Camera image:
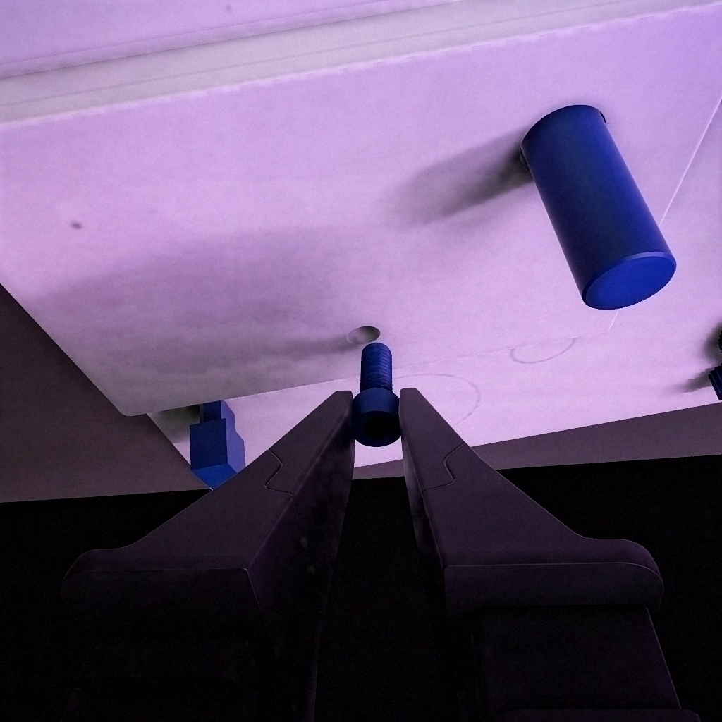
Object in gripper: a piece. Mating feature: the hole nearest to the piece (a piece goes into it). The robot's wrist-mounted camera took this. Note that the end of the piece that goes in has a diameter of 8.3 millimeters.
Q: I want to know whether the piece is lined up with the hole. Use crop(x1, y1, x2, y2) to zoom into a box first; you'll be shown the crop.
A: crop(290, 270, 470, 450)
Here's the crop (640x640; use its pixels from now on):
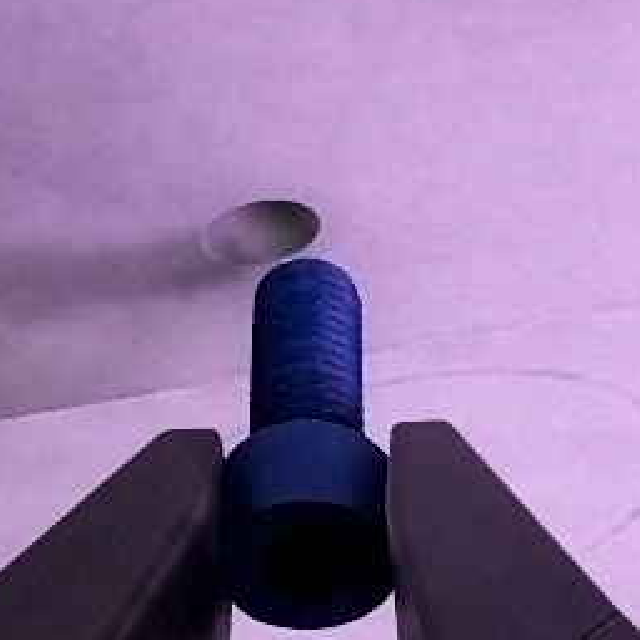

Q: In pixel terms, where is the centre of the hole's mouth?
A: [261, 234]

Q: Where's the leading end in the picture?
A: [307, 299]

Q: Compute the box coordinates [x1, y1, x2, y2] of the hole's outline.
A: [203, 202, 318, 266]

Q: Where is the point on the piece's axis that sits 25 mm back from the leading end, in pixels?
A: [311, 537]

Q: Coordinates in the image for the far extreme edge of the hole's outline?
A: [267, 264]

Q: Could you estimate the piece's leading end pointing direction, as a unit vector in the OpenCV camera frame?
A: [0.01, -0.65, 0.76]

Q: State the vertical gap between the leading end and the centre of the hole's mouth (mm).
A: 6.4 mm

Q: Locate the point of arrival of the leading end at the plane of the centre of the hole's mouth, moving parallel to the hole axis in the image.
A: [293, 228]

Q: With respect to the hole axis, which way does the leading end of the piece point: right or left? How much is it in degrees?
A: Right, 7°

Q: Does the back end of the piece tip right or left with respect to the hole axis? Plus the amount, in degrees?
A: Left, 7°

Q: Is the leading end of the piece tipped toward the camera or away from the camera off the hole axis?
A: Away

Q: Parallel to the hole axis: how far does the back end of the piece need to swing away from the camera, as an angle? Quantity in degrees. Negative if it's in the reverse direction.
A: 21

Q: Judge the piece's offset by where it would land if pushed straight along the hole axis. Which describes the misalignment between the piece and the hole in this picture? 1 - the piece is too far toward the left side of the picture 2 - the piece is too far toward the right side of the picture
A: 2

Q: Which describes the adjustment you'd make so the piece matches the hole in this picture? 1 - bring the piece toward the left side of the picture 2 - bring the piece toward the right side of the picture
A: 1
